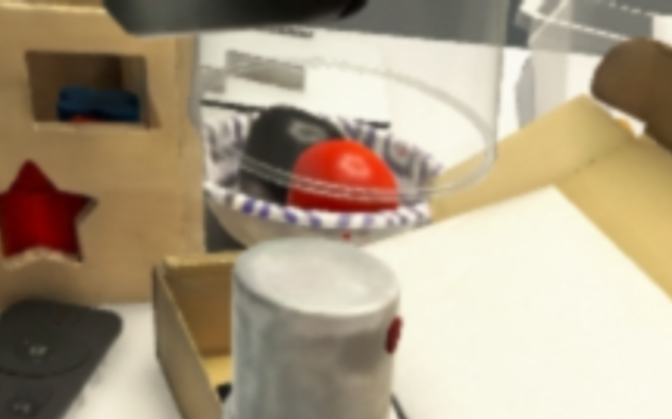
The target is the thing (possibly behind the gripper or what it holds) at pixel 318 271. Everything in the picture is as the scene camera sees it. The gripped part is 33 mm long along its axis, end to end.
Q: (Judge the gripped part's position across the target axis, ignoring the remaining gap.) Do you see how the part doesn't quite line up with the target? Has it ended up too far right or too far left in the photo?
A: It's ended up too far right.
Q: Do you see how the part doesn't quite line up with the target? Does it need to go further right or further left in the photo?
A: It needs to go further left.
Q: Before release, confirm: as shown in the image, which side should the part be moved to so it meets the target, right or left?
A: Left
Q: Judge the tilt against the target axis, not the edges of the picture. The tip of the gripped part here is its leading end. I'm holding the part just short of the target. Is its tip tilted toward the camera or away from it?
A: Away from the camera.
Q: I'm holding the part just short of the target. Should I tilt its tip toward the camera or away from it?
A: Toward the camera.
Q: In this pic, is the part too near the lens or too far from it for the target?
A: Too near
